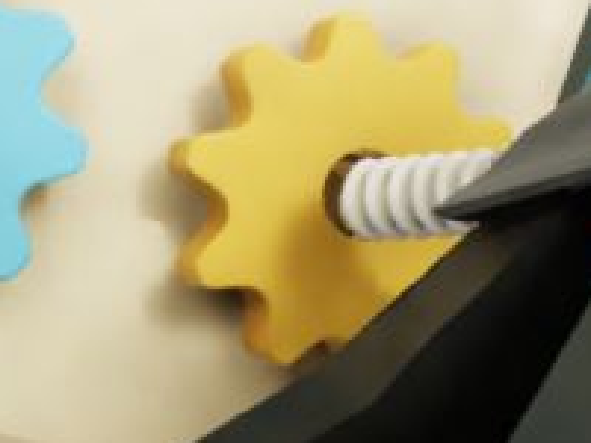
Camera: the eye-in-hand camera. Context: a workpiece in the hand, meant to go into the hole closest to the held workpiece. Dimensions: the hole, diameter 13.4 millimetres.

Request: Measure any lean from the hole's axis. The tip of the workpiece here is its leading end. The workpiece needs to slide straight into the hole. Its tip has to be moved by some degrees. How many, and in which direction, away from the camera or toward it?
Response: 23.5 degrees, away from the camera.

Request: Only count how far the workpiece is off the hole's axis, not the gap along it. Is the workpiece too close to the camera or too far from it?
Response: Too close
